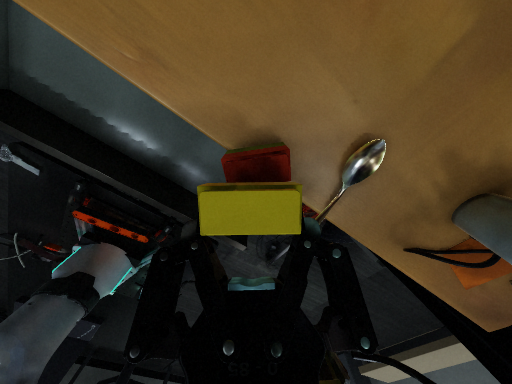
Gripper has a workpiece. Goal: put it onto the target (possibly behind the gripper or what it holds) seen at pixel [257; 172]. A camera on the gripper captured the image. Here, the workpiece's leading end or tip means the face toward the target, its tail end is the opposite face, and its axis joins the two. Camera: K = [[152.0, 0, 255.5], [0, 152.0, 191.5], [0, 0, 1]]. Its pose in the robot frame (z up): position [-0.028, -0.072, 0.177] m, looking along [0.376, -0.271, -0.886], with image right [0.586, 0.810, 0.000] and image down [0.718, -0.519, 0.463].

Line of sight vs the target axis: 20 deg
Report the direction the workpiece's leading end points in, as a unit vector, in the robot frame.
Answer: [0.27, -0.20, -0.94]
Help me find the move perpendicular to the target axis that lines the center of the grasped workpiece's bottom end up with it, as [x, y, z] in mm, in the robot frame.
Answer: [-5.9, 10.1, 0.0]
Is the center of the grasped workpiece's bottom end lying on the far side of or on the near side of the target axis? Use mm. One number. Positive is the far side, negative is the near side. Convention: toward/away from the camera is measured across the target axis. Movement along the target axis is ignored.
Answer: +10.8
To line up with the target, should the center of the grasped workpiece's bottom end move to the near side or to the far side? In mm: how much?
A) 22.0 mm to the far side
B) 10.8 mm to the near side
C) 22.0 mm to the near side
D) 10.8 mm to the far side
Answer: B
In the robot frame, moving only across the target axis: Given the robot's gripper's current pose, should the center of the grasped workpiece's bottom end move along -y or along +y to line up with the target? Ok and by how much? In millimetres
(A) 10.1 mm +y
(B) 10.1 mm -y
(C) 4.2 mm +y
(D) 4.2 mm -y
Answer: A
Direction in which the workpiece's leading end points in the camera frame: [0.00, -0.15, 0.99]
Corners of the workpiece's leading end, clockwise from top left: (206, 182), (294, 181), (293, 223), (209, 225)
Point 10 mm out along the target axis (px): (257, 176)
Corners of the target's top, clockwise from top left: (222, 162), (288, 153), (289, 181), (229, 189)
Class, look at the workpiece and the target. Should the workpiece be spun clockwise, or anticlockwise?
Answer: anticlockwise
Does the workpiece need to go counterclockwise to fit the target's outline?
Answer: Yes
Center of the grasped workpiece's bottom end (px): (251, 203)
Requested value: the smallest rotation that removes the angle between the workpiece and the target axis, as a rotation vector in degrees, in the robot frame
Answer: [11, 15, 0]
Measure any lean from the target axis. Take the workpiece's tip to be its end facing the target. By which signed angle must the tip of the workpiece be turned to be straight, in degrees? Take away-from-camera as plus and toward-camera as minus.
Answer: -19°
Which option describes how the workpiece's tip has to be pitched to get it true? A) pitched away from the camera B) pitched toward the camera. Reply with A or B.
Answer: B
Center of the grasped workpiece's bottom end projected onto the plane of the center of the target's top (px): (252, 182)
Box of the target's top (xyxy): [222, 153, 289, 189]
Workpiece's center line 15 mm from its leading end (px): (250, 209)
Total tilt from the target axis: 19 deg
